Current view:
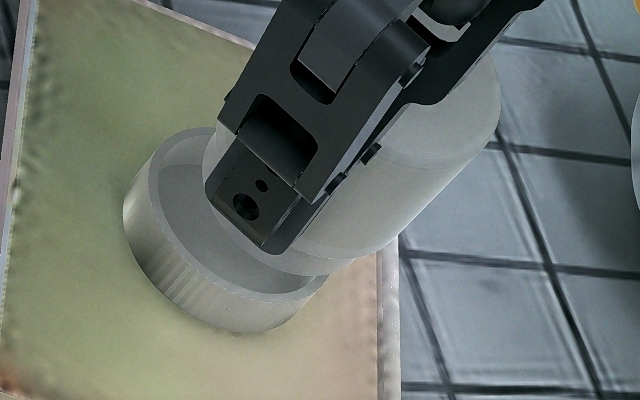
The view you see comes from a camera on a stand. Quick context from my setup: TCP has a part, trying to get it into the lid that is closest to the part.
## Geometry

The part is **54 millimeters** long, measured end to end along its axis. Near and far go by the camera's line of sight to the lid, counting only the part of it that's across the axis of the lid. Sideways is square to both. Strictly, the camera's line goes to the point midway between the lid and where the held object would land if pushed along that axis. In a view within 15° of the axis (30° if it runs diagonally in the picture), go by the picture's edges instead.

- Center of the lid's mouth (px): [243, 212]
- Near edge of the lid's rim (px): [199, 263]

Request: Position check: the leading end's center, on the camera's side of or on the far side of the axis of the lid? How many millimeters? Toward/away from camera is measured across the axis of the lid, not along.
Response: 9.4 mm to the far side
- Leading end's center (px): [288, 192]

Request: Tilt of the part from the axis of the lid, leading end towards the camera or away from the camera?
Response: Away
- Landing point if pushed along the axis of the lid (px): [277, 205]
